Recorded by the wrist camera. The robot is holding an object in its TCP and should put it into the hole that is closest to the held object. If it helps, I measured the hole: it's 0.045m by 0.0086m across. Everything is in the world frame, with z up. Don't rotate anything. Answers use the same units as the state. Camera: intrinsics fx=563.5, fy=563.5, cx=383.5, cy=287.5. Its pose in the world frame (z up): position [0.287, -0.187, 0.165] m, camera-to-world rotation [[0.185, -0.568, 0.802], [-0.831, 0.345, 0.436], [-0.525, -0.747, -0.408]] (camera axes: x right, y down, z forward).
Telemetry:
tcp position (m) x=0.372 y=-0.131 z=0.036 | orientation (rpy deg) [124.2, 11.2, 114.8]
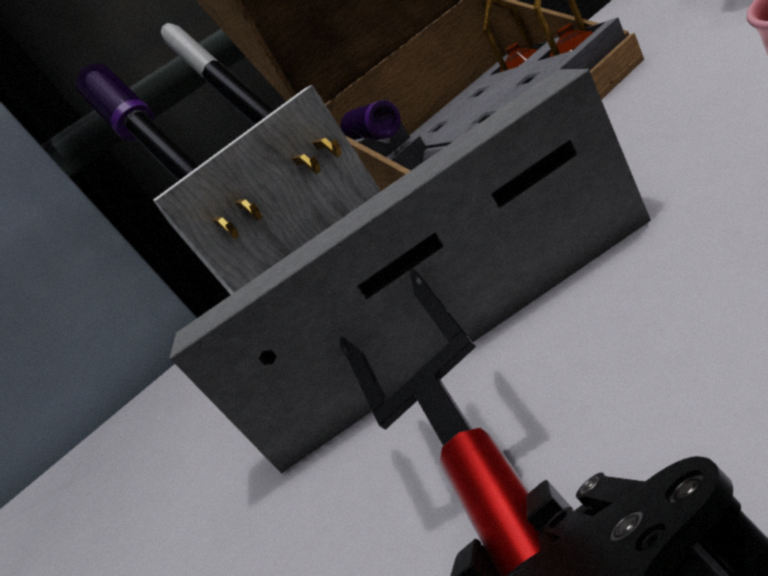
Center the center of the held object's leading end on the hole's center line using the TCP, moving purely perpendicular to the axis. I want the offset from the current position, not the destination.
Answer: x=0.009 y=-0.016 z=-0.004
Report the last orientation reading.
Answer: [124.2, 11.2, 114.8]
